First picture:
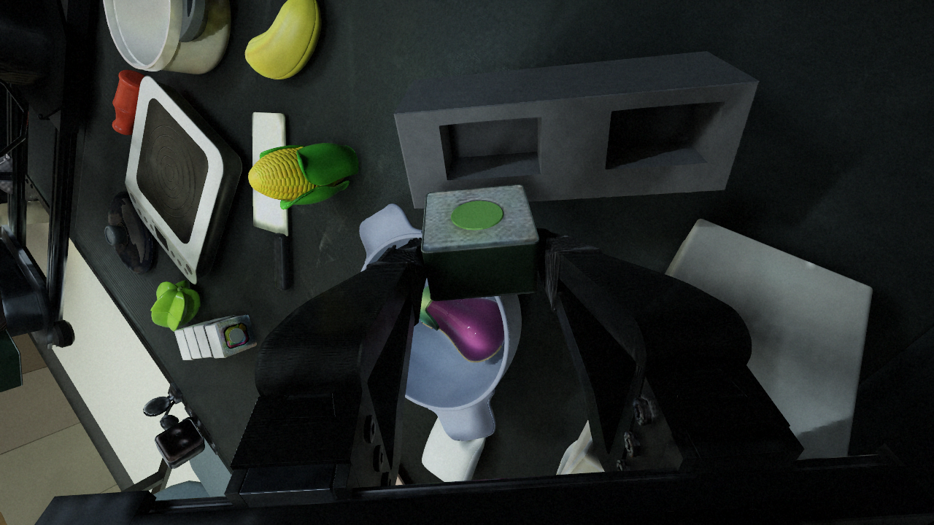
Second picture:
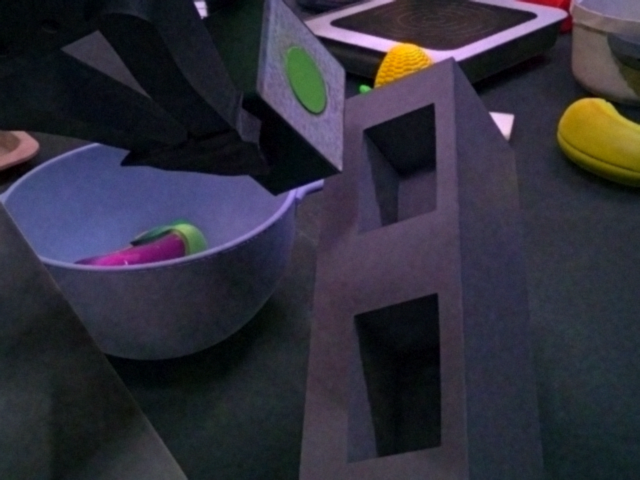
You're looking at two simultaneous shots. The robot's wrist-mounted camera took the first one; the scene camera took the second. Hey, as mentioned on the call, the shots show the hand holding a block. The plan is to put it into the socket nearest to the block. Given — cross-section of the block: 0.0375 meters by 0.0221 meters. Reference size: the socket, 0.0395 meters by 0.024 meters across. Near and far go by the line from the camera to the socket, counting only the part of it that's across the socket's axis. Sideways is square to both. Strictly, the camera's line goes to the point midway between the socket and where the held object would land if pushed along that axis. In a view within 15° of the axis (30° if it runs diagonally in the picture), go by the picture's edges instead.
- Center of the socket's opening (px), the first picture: (491, 150)
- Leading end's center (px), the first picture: (476, 211)
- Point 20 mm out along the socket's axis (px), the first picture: (490, 173)
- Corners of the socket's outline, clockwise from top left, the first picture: (438, 125), (541, 116), (541, 174), (447, 180)
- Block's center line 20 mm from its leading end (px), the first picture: (479, 241)
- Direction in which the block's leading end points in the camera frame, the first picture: [-0.04, -0.63, 0.78]
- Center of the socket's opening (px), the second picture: (397, 167)
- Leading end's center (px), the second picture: (312, 132)
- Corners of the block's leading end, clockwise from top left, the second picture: (284, 94), (346, 69), (343, 175), (277, 199)
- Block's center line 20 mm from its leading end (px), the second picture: (270, 92)
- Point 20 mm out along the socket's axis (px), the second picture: (361, 122)
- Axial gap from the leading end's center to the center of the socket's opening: 17 mm
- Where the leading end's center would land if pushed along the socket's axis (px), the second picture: (343, 168)
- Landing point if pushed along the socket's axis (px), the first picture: (478, 191)

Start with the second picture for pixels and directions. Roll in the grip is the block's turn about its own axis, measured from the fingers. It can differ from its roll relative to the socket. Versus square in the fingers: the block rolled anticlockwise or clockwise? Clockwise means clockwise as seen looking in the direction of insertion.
Anticlockwise

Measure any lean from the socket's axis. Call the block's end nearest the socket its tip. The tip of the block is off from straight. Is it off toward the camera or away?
away

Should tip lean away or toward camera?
toward

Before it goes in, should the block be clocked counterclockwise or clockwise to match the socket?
counterclockwise

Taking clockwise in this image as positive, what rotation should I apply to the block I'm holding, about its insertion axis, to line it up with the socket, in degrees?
-1.5°

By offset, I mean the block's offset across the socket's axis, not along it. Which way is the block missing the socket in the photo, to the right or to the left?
It's missing it to the left.

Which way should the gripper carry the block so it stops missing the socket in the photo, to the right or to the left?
It should carry it to the right.

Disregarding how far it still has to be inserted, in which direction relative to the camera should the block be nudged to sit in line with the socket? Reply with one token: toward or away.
toward

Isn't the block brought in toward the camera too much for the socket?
No
